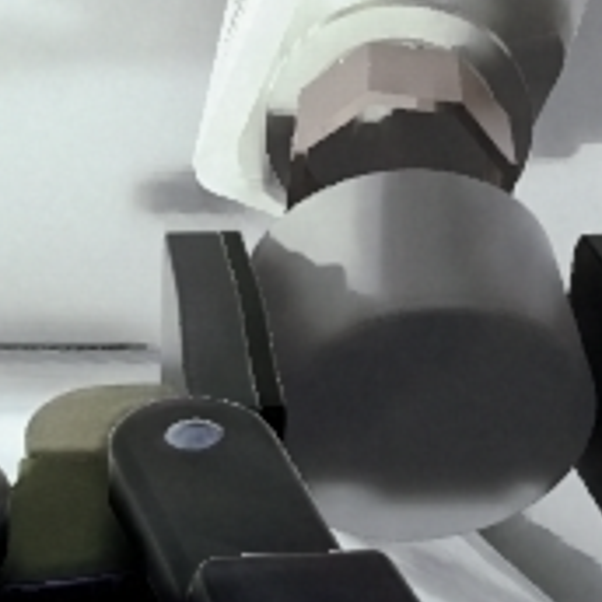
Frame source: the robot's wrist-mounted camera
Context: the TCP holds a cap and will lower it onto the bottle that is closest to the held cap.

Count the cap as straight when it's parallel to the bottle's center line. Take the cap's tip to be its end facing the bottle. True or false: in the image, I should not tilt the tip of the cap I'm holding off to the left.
True
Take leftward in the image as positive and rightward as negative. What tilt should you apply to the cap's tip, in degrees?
-8°
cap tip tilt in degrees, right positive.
-8
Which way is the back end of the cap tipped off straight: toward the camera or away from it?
The back end is tipped away from the camera.
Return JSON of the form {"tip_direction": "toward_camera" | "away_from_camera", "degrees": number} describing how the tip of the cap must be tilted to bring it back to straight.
{"tip_direction": "away_from_camera", "degrees": 13}
